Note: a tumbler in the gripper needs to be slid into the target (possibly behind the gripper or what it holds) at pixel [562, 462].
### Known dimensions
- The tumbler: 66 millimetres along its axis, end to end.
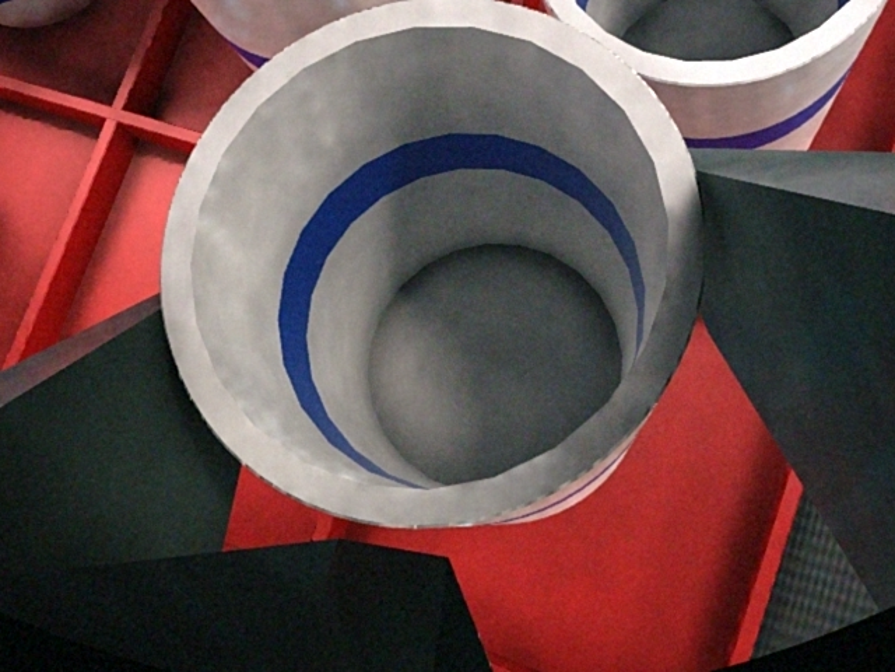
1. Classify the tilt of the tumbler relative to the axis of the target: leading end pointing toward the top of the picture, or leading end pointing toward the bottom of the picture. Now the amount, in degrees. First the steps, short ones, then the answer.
Leading end at (501, 381)
50 mm back along its center line: (448, 292)
If it were straight, that would be at (427, 310)
The difference has a component of 16.7 px toward the top of the picture
At about 8.96 px/mm, that's 16.7 / 8.96 = 1.9 mm
Its rear end leans asin(1.9 / 50) = 2° that way, so its leading end points toward the bottom of the picture
Final answer: 2 degrees down
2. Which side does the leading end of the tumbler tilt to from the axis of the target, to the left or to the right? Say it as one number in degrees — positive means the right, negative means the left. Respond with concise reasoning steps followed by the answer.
Leading end at (501, 381)
50 mm back along its center line: (448, 292)
If it were straight, that would be at (427, 310)
The difference has a component of 21.5 px to the right
At about 8.98 px/mm, that's 21.5 / 8.98 = 2.4 mm
Its rear end leans asin(2.4 / 50) = 3° that way, so its leading end points to the left
Final answer: -3
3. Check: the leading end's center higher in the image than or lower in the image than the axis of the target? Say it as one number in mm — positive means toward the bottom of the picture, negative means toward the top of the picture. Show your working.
Leading end at (501, 381), target at (562, 462)
Gap along the axis ≈ 30.2 mm
Pushed straight in, it lands at (528, 406)
Its miss has a component of 56.9 px toward the top of the picture
Scale that way ≈ 5.43 px/mm
Offset = 56.9 / 5.43 = 10.5 mm
Final answer: -10.5
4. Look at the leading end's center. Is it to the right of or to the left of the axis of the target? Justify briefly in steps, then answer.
Leading end at (501, 381), target at (562, 462)
Gap along the axis ≈ 30.2 mm
Pushed straight in, it lands at (528, 406)
Its miss has a component of 33.7 px to the left
Scale that way ≈ 5.42 px/mm
Offset = 33.7 / 5.42 = 6.2 mm
Final answer: left
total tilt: 3 degrees
